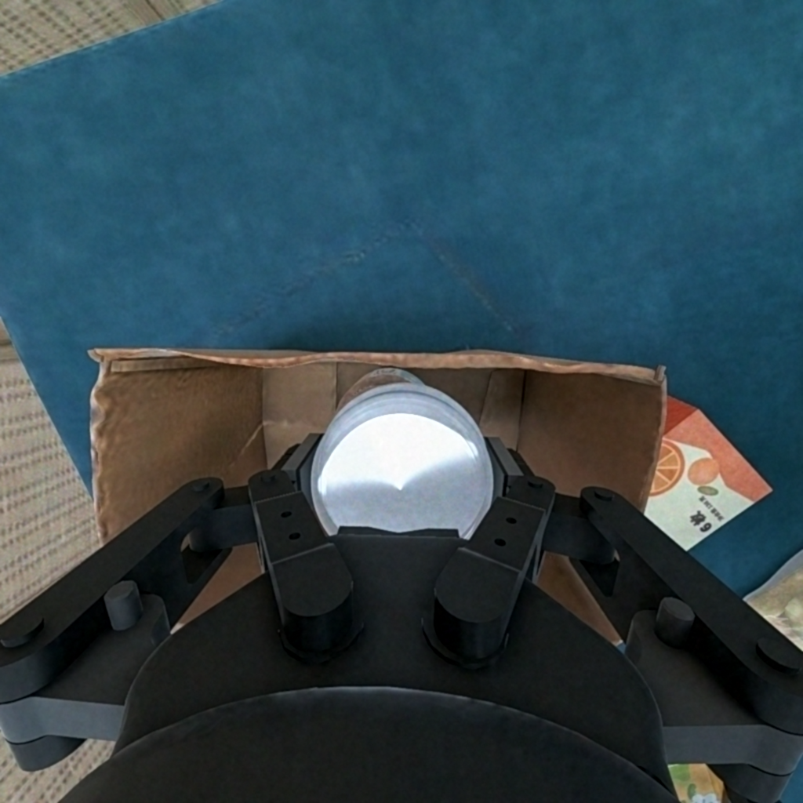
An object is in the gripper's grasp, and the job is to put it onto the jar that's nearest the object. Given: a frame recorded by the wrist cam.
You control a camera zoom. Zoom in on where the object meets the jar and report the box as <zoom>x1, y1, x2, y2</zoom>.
<zoom>250, 340, 560, 650</zoom>
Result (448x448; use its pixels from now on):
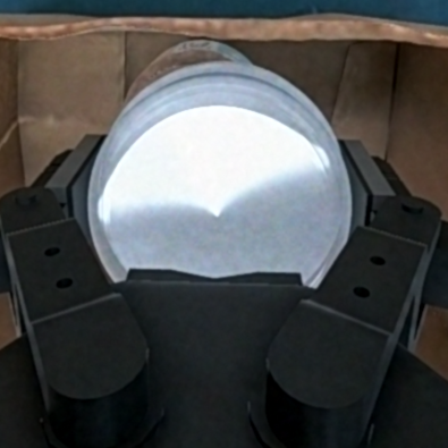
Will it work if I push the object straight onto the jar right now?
Not yet. Tilt the object's back end 7° away from the camera, pivoting on its leading end. Shift the object 12.9 mm left and 7.9 mm away from the camera. Then guide it straight on.
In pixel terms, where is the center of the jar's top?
[193, 135]
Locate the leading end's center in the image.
[222, 174]
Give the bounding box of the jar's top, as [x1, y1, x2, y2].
[123, 66, 263, 200]
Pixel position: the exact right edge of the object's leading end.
[333, 195]
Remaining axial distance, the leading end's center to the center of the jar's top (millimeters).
57.4 mm
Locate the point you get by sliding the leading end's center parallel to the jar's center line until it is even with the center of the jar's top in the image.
[226, 123]
